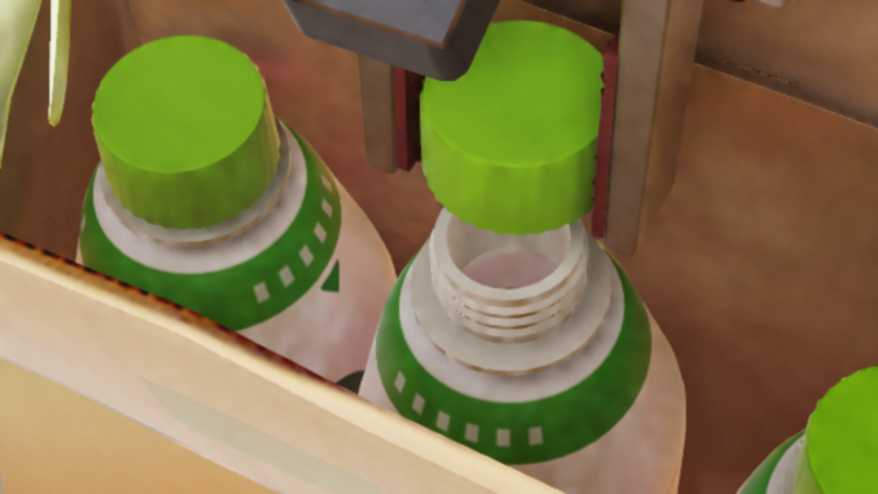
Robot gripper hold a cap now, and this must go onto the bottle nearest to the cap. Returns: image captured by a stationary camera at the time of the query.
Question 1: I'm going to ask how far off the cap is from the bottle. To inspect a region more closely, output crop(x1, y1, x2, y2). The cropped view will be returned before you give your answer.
crop(350, 0, 670, 320)
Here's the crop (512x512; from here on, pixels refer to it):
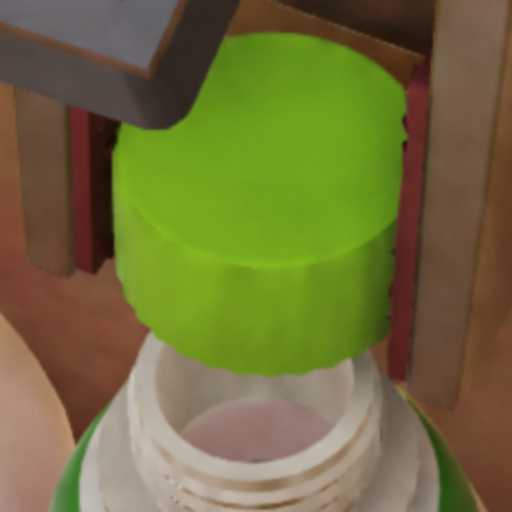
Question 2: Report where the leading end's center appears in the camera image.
[271, 250]
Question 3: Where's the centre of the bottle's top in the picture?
[253, 378]
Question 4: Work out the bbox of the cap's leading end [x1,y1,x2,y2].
[115, 131, 428, 376]
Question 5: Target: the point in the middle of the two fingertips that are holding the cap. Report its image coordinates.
[272, 275]
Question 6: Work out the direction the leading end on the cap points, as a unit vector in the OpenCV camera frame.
[0.04, 0.59, 0.81]
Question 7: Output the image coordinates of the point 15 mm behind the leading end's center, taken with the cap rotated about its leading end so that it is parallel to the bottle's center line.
[268, 159]
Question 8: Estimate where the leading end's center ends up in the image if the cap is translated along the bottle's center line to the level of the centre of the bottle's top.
[275, 335]
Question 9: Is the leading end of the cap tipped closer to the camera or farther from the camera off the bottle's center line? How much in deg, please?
closer, 3°
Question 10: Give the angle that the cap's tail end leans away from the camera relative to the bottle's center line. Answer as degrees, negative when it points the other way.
3
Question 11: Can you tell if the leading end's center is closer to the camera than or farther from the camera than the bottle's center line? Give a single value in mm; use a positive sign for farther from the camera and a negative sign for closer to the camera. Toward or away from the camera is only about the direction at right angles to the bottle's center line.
5.2
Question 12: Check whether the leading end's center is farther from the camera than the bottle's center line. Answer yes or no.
yes
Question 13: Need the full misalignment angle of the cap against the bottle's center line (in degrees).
3°
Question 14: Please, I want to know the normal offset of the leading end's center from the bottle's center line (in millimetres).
5.7 mm
